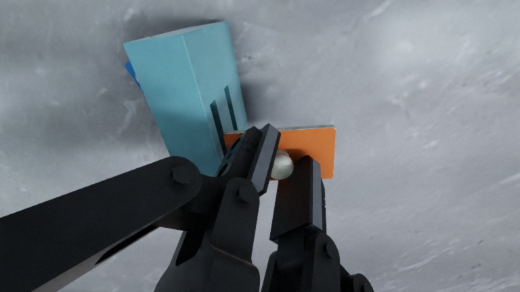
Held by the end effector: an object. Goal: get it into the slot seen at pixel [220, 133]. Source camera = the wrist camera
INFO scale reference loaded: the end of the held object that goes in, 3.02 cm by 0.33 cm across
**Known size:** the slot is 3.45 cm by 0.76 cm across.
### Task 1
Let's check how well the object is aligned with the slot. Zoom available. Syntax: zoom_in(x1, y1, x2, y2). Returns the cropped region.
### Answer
zoom_in(150, 10, 370, 230)
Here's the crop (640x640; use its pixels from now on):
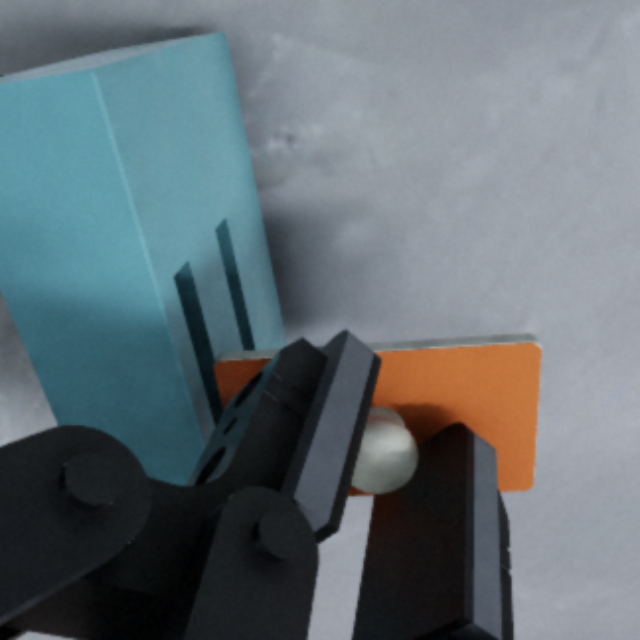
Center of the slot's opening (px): [205, 359]
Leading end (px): [230, 429]
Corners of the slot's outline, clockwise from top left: [188, 259], [232, 426], [221, 449], [173, 276]
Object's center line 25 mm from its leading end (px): [369, 423]
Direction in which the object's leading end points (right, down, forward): [-0.99, 0.05, 0.14]
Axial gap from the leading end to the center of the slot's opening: 3.1 mm
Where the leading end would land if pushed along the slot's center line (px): [213, 430]
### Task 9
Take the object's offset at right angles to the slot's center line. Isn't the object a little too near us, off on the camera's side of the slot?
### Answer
No
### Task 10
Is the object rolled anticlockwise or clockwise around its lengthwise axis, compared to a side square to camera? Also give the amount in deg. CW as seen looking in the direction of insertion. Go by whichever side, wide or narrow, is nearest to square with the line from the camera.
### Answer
34.5 deg anticlockwise
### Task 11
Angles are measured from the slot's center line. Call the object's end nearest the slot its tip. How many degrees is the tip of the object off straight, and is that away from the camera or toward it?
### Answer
3.7°, toward the camera
